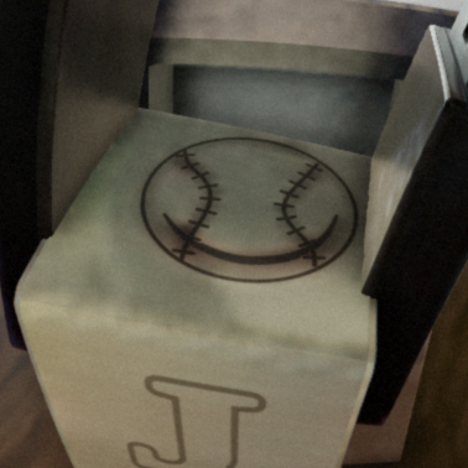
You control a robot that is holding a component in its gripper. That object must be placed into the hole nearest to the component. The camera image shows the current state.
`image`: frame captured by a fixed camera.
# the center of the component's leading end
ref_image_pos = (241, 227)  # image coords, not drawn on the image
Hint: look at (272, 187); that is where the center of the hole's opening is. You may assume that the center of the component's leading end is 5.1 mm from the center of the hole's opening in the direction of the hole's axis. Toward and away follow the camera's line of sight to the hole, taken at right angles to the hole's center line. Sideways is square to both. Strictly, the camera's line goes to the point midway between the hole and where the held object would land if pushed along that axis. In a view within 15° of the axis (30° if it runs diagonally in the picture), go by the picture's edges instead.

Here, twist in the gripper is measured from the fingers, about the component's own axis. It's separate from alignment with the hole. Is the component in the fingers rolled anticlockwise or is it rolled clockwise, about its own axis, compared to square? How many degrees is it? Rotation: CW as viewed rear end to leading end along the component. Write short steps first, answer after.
Across its leading end, its midline runs from (131, 206) to (355, 250)
Square in the fingers, that would run from (131, 201) to (353, 255)
So it's rolled about 3° anticlockwise
Answer: anticlockwise, 3°

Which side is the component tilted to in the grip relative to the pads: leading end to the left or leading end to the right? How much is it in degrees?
0°

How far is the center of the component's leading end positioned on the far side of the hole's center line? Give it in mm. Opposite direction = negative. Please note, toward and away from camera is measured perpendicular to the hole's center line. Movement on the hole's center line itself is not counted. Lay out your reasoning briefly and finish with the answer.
Leading end at (241, 227), hole at (272, 187)
Gap along the axis ≈ 5.1 mm
Pushed straight in, it lands at (244, 205)
Its miss has a component of 20.6 px further from the camera
Scale that way ≈ 6.43 px/mm
Offset = 20.6 / 6.43 = 3.2 mm
Answer: 3.2

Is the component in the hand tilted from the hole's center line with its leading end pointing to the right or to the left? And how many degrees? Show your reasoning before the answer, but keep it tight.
Leading end at (241, 227)
20 mm back along its center line: (207, 352)
If it were straight, that would be at (231, 345)
The difference has a component of 24.0 px to the left
At about 9.43 px/mm, that's 24.0 / 9.43 = 2.5 mm
Its rear end leans asin(2.5 / 20) = 7° that way, so its leading end points to the right
Answer: right, 7°

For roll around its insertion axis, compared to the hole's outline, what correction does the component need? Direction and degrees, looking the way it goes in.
Counterclockwise 6°

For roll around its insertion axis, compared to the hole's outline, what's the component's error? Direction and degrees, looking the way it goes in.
Clockwise 6°

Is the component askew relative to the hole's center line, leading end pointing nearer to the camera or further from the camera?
nearer

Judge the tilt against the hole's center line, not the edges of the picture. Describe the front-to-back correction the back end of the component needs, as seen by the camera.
Leaning toward the camera
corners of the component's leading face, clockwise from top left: (133, 100), (386, 153), (334, 326), (136, 290)
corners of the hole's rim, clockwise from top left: (148, 63), (417, 81), (376, 284), (162, 282)
